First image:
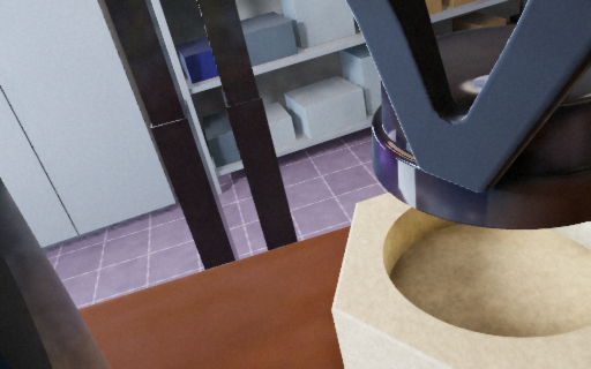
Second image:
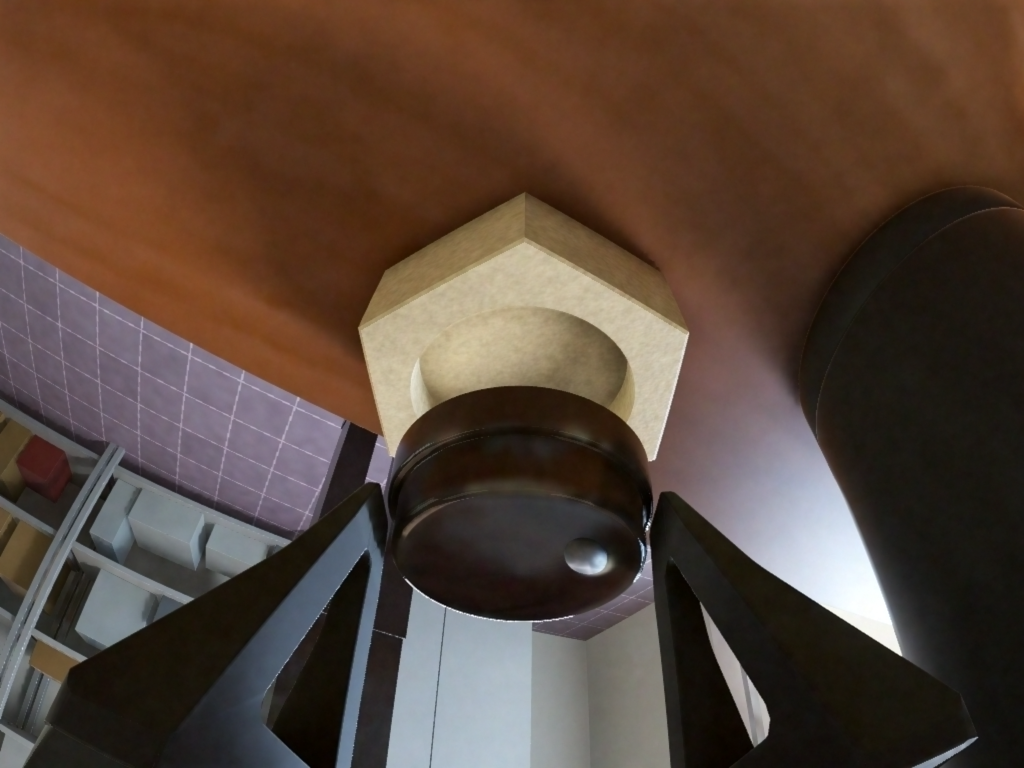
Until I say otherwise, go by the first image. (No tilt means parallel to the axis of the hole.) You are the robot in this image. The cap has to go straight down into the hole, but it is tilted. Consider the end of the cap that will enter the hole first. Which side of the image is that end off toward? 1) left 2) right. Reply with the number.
1

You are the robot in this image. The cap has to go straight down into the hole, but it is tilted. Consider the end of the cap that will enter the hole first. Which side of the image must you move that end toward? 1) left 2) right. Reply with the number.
2
